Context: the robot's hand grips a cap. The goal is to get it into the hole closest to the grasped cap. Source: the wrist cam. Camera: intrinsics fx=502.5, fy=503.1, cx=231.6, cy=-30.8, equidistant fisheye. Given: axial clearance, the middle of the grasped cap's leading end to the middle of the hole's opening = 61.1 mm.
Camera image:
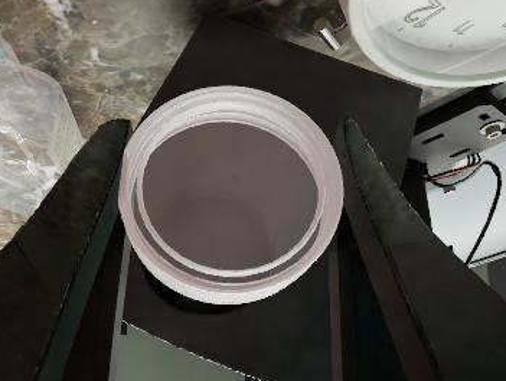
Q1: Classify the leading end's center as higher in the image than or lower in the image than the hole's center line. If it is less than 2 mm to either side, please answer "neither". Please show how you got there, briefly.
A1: Leading end at [226, 206], hole at [206, 249]
Gap along the axis ≈ 61.1 mm
Pushed straight in, it lands at [217, 262]
Its miss has a component of 12.9 px down in the image
Scale that way ≈ 3.0 px/mm
Offset = 12.9 / 3.0 = 4.3 mm
=> Lower
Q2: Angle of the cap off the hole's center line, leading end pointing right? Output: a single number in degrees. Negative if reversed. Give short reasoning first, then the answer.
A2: Leading end at [226, 206]
10 mm back along its center line: [230, 190]
If it were straight, that would be at [229, 190]
The difference has a component of 0.8 px right
At about 5.46 px/mm, that's 0.8 / 5.46 = 0.1 mm
Its rear end leans asin(0.1 / 10) = 1° that way, so its leading end points left
=> -1
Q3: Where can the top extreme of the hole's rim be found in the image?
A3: [208, 187]
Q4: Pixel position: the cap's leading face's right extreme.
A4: [326, 205]
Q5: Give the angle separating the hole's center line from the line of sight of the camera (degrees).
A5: 13
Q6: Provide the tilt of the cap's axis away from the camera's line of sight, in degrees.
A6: 17
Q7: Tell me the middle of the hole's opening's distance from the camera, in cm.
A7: 16.5 cm
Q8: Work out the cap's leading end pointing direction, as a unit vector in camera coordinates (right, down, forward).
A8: [-0.07, 0.69, 0.72]
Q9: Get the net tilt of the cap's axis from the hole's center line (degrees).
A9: 1
